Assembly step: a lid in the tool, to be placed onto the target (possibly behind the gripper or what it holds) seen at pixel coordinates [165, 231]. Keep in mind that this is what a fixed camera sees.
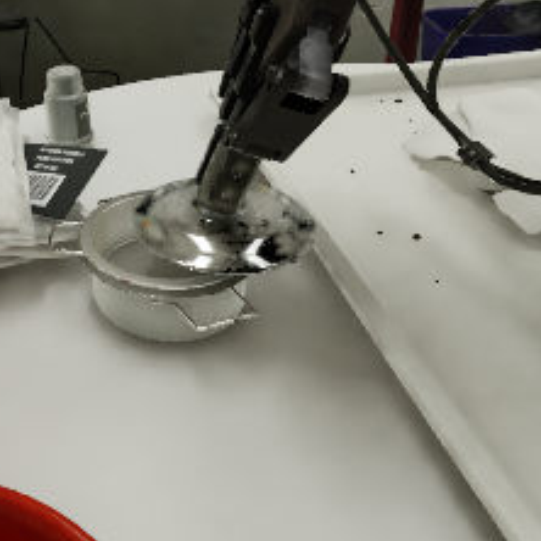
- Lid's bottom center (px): (219, 220)
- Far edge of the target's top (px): (168, 188)
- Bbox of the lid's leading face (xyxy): [130, 178, 316, 275]
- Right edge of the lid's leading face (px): (315, 225)
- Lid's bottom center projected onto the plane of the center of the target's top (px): (218, 236)
